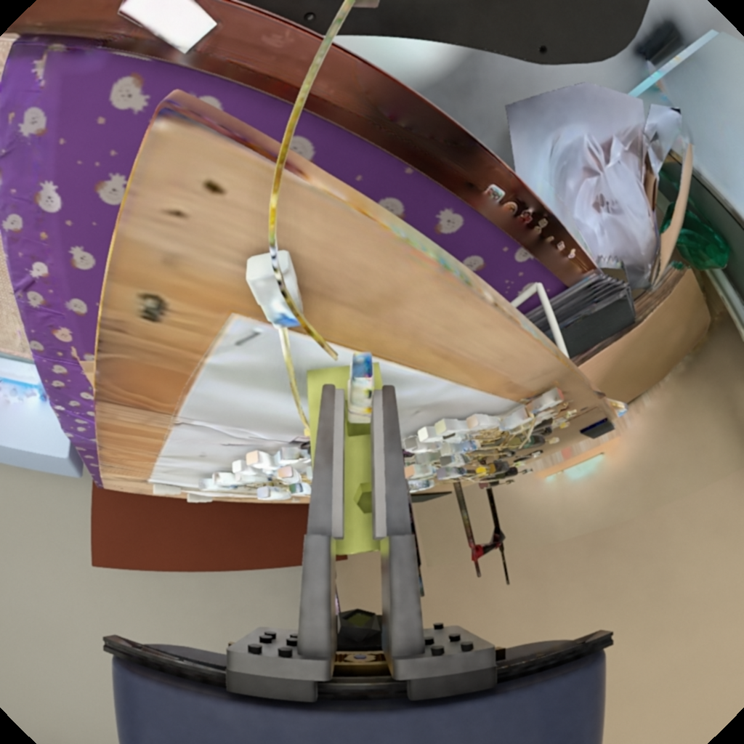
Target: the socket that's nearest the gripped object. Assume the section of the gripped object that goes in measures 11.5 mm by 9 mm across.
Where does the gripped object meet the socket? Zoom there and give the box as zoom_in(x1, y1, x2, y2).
zoom_in(270, 330, 420, 480)
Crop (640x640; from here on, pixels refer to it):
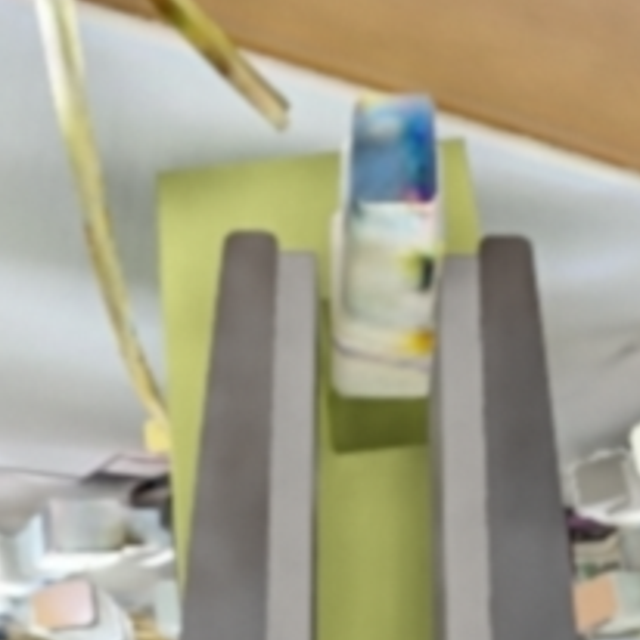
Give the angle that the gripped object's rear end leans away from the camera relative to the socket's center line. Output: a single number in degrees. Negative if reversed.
4
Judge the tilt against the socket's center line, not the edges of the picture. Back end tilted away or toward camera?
away
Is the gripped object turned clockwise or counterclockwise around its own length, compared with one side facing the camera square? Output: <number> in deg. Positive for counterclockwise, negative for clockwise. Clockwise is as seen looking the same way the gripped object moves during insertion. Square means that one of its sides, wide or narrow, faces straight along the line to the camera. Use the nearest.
5
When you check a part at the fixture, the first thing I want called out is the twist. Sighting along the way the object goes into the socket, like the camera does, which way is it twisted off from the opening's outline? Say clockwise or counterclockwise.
clockwise
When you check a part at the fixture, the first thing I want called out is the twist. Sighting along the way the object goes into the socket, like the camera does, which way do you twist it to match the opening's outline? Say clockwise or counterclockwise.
counterclockwise
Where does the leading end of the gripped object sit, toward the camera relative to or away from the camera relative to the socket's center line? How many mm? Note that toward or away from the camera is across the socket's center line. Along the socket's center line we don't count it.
0.0 mm
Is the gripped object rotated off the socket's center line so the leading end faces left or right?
left
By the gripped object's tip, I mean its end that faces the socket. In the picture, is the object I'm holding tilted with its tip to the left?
Yes
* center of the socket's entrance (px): [385, 368]
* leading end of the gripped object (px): [381, 341]
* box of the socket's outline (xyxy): [306, 284, 468, 457]
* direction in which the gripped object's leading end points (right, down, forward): [-0.06, 0.55, 0.83]
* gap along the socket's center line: 6.8 mm
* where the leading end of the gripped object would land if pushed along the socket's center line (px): [384, 368]
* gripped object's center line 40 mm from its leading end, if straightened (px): [358, 107]
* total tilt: 6°
